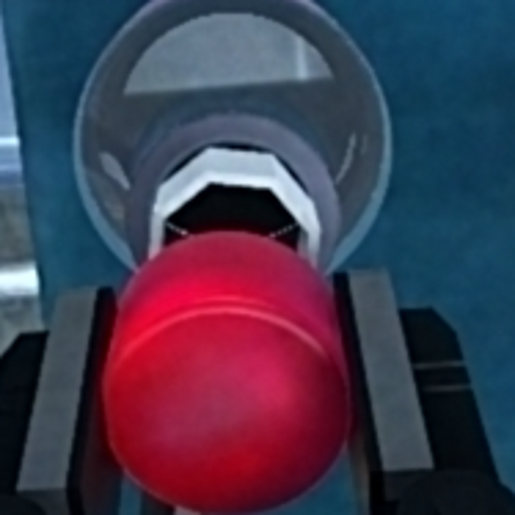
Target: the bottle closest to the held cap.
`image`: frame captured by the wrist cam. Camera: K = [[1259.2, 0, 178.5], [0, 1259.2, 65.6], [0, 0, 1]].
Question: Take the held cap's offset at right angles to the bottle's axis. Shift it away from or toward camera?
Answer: Toward
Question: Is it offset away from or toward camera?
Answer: Away
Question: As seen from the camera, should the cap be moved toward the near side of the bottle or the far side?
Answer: near
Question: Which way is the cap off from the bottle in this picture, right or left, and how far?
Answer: Left, 0.6 mm
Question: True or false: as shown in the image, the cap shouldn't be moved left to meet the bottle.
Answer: True
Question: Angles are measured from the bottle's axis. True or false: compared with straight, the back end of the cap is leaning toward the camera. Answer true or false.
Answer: false
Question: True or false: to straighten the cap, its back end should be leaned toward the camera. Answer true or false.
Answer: true
